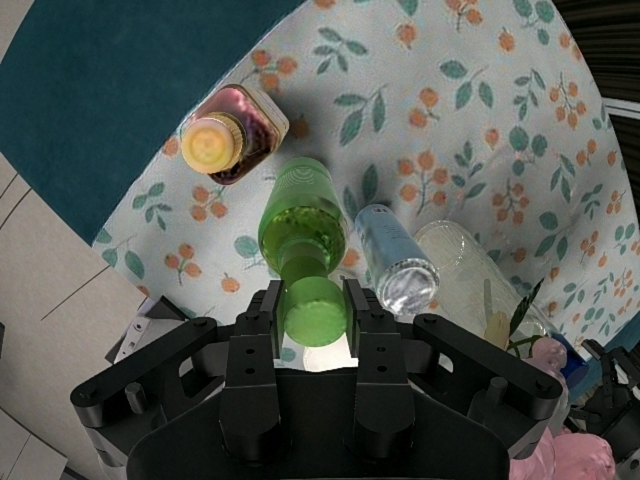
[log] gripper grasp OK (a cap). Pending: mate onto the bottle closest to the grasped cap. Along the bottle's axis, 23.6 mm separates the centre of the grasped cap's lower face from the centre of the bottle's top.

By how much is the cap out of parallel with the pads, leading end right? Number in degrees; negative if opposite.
-1.9
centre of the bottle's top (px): (303, 276)
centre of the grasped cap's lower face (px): (314, 301)
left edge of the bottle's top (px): (279, 277)
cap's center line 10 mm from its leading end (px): (314, 314)
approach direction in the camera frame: [-0.05, -0.41, 0.91]
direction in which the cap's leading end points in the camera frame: [-0.06, -0.42, 0.91]
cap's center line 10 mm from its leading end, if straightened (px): (314, 314)
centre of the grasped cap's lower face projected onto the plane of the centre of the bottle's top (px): (312, 277)
